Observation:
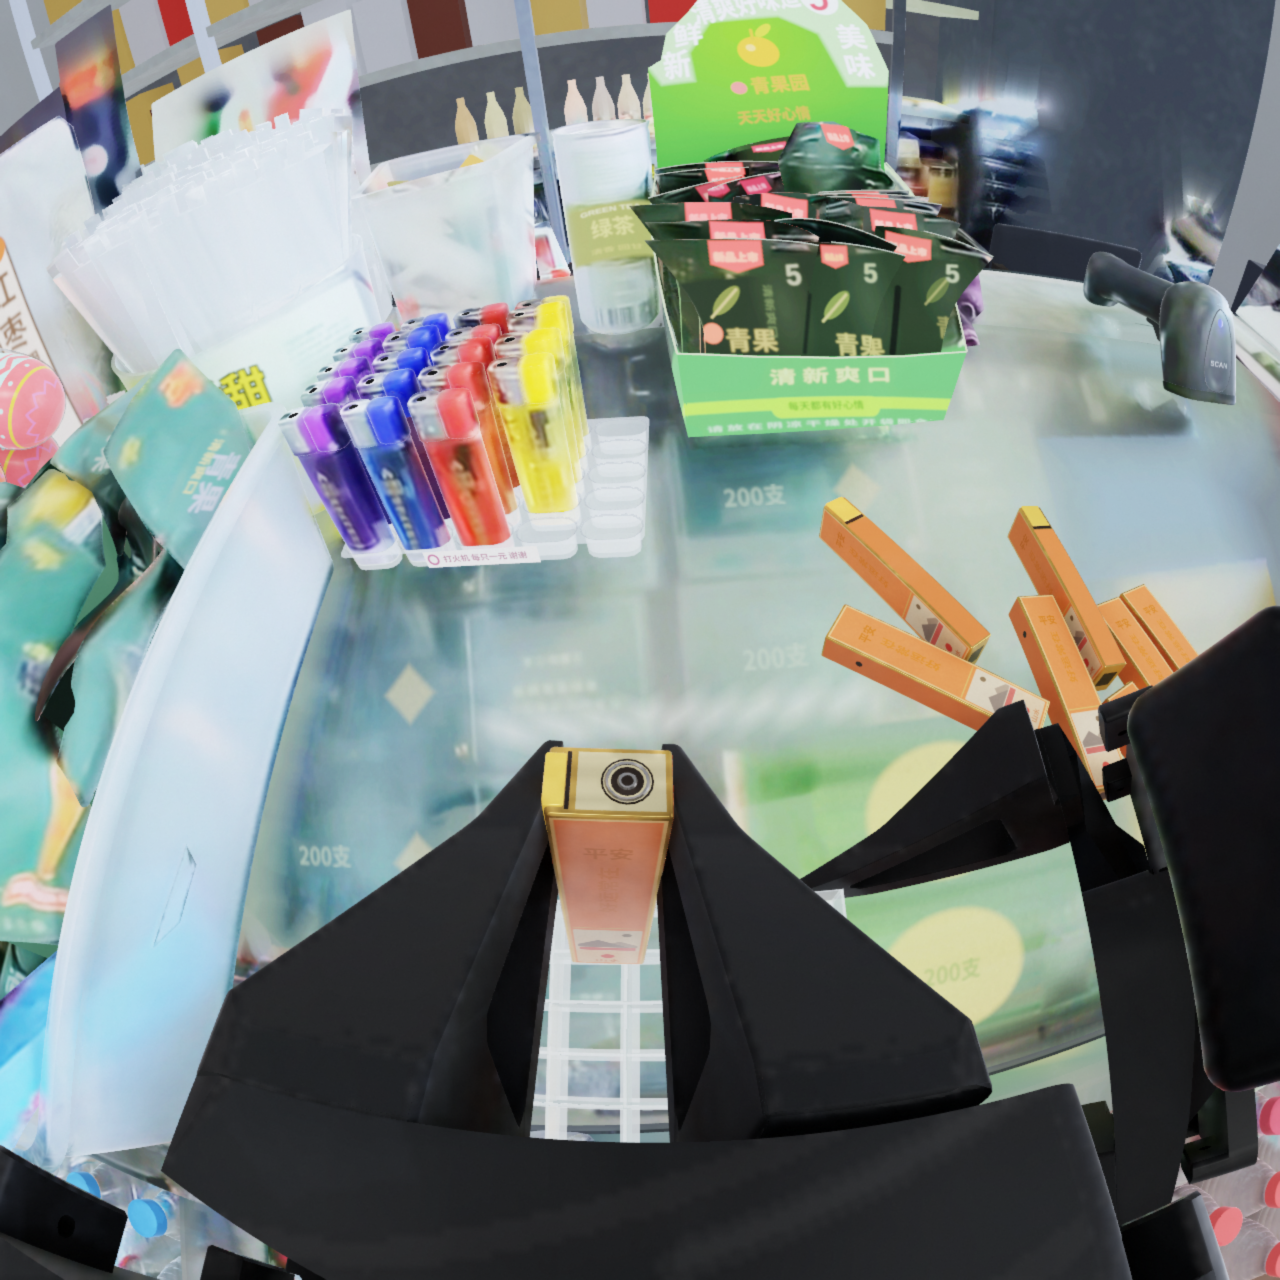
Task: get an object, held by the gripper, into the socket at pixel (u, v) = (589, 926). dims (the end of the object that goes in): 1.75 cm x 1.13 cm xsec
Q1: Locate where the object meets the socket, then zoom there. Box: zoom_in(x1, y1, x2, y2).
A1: zoom_in(500, 830, 700, 1030)
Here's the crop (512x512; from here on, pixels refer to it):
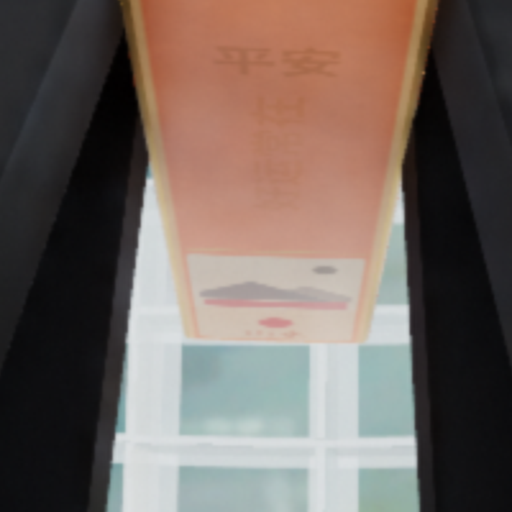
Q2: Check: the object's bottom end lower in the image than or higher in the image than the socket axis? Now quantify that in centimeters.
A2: Lower, 0.7 cm
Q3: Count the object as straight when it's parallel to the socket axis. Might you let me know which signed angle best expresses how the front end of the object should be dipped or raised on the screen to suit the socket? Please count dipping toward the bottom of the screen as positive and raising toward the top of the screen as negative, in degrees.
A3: -5.6°
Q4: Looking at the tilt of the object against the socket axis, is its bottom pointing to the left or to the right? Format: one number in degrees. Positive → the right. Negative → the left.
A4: -7.2
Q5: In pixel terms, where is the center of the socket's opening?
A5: [228, 246]
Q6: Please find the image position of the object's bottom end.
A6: [276, 288]
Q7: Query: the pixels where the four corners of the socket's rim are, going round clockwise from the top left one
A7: [143, 188], [315, 186], [316, 305], [140, 306]
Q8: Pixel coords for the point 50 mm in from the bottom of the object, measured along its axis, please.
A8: [278, 94]
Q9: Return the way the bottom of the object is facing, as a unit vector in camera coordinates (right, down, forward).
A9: [-0.04, 0.67, 0.74]
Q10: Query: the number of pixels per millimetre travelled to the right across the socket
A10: 9.6
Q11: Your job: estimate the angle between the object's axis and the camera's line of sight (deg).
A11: 15.8°
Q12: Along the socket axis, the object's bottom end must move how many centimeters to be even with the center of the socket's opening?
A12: Hard to tell when looking along the axis: probably 0.5 to 2.4 cm. A look from the side would settle it.
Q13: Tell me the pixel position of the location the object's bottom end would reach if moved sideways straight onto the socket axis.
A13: [210, 223]
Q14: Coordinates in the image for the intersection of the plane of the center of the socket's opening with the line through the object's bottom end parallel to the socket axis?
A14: [291, 308]
